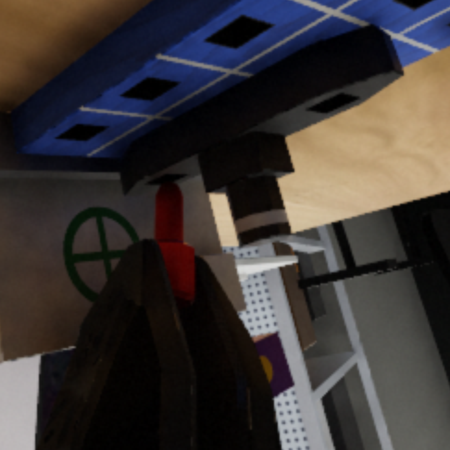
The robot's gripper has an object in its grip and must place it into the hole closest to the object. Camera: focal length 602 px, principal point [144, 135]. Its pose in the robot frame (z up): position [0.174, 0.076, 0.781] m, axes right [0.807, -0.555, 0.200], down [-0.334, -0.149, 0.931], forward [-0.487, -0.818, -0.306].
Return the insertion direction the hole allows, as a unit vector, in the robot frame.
[0.00, 0.00, -1.00]

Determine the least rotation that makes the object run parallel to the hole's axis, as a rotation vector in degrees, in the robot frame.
[19, 3, 0]

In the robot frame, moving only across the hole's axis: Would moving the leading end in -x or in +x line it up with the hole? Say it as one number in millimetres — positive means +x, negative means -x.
-0.5

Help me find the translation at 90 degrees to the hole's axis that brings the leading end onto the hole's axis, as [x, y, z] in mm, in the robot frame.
[-0.5, -0.2, 0.0]

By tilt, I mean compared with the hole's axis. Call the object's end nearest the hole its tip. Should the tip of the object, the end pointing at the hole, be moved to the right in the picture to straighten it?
No

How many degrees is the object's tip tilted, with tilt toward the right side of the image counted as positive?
12°

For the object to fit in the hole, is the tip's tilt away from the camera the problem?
Yes

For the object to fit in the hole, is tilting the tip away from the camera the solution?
No
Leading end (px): [169, 185]
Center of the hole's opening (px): [166, 179]
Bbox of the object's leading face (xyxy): [158, 180, 180, 190]
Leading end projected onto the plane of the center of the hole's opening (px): [167, 178]
